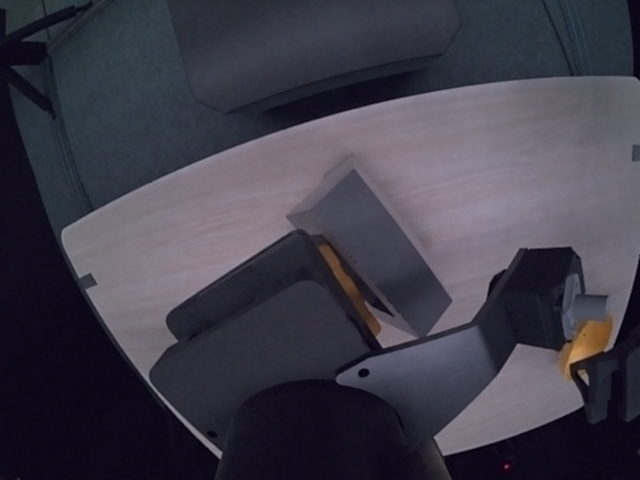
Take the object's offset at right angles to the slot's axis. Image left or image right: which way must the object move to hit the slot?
Image left
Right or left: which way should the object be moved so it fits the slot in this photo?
left
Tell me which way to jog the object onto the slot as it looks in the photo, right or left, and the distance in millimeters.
Left, 3 millimeters
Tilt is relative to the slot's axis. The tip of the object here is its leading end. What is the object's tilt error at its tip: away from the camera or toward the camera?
The tip is off by 16.2° away from the camera.
